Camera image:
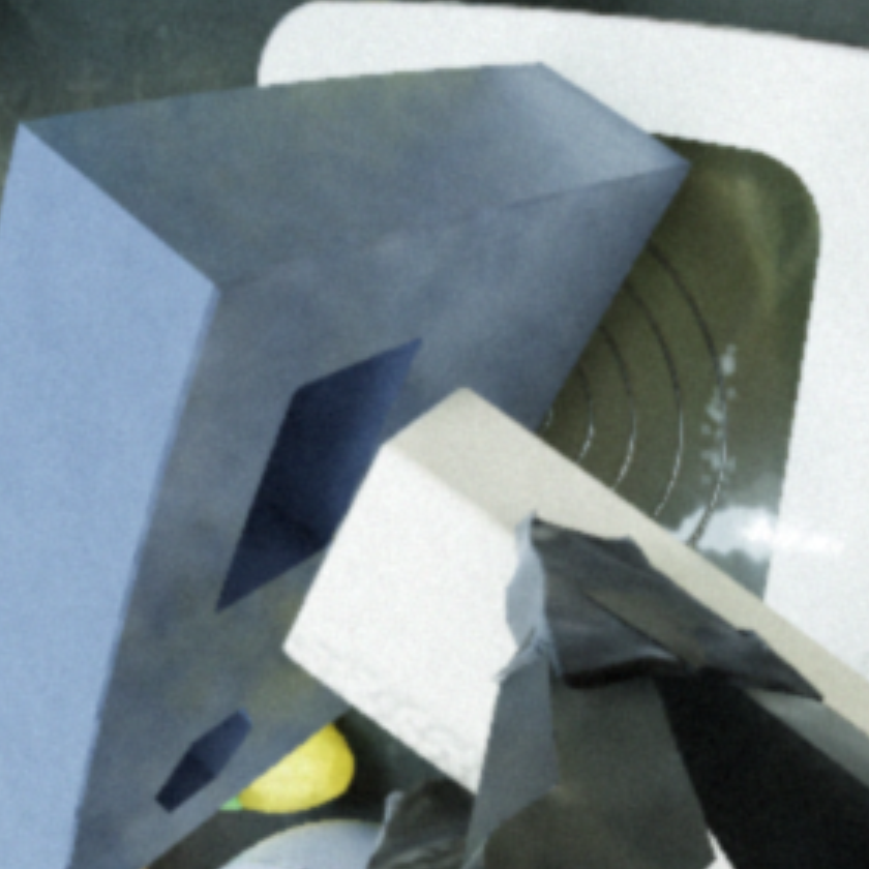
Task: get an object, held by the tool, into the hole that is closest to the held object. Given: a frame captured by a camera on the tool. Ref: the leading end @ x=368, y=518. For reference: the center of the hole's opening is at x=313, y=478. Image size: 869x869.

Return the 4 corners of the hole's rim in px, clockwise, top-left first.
x=295, y=388, x=424, y=335, x=328, y=546, x=212, y=616
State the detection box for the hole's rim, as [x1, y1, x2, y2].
[212, 335, 424, 616]
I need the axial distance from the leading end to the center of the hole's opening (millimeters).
13 mm
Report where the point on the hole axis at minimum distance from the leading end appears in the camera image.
x=383, y=538
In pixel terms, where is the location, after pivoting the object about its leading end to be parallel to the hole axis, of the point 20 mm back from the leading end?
x=485, y=620
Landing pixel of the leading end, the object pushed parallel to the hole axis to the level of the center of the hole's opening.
x=295, y=455
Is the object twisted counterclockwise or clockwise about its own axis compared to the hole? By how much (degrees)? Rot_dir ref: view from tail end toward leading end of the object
Clockwise, 2.2°
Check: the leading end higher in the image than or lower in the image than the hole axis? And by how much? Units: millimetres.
Higher, 1 mm
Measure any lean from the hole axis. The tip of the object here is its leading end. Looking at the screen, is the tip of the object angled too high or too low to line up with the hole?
Too low
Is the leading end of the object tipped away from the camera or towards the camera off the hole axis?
Towards
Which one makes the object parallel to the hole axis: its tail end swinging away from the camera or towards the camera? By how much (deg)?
Towards, 6.9°
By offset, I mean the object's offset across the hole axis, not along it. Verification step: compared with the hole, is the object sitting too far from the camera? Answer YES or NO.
NO
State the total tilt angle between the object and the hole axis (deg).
8.2°
